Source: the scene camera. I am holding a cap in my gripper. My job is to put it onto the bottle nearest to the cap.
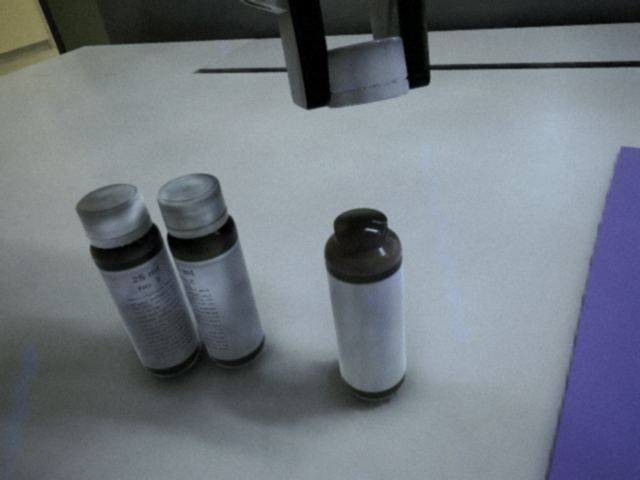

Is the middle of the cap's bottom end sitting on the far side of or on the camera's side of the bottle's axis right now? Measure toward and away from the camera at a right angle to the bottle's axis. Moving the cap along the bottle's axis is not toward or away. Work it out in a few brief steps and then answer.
Leading end at (367, 100), bottle at (360, 221)
Gap along the axis ≈ 36.1 mm
Pushed straight on, it lands at (375, 219)
Its miss has a component of 1.5 px away from the camera
Scale that way ≈ 1.79 px/mm
Offset = 1.5 / 1.79 = 0.8 mm
Answer: Far side
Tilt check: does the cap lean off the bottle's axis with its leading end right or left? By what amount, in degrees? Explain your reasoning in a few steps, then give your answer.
Leading end at (367, 100)
10 mm back along its center line: (361, 59)
If it were straight, that would be at (365, 60)
The difference has a component of 3.3 px left
At about 4.07 px/mm, that's 3.3 / 4.07 = 0.8 mm
Its upper end leans asin(0.8 / 10) = 5° that way, so its leading end points right
Answer: 5° right
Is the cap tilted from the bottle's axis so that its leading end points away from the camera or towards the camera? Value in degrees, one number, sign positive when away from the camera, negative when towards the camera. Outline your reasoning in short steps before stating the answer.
If it were straight, the cap would be seen about 71° from end-on
It's seen about 86° from end-on
Its upper end leans 86 - 71 = 15° away from the camera, so its leading end points towards the camera
Answer: -15
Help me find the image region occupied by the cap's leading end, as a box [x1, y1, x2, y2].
[326, 92, 409, 108]
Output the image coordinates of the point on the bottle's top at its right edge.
(387, 219)
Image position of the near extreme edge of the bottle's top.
(361, 237)
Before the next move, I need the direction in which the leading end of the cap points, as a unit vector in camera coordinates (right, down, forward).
[0.18, 0.93, 0.32]
